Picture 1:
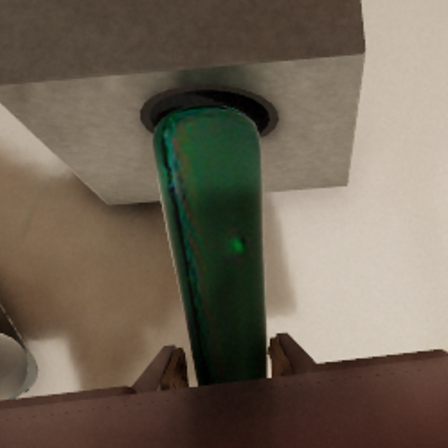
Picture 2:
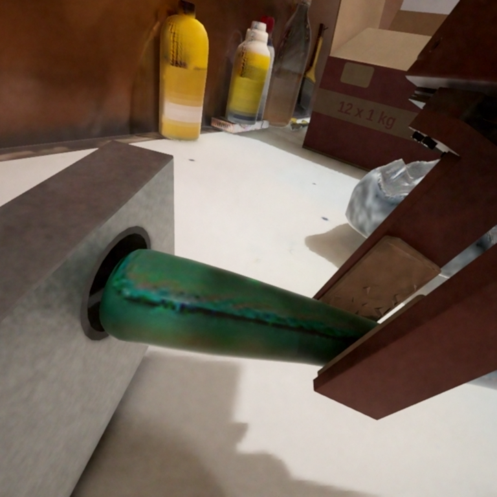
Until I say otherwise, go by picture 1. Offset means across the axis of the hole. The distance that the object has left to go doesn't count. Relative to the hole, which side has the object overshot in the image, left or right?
Left

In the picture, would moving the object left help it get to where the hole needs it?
No

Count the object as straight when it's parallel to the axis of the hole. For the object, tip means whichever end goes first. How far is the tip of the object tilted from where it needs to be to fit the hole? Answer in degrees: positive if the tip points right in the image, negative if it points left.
-3°

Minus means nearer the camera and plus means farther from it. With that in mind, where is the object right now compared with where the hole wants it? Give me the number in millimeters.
+2.2 mm
